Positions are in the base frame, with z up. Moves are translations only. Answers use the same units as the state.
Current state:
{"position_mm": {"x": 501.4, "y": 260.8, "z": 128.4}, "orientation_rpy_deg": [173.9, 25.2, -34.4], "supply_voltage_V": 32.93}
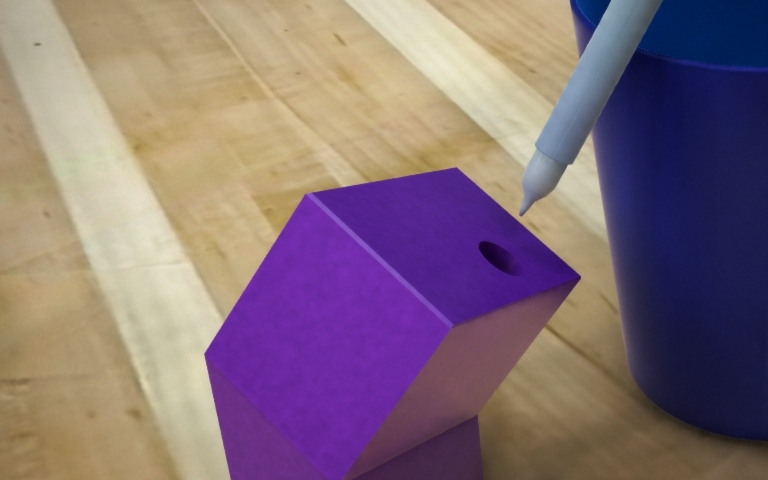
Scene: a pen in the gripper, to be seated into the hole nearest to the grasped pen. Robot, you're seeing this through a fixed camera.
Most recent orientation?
[173.9, 25.2, -34.4]
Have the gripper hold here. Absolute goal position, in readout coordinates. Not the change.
{"x": 501.4, "y": 260.8, "z": 128.4}
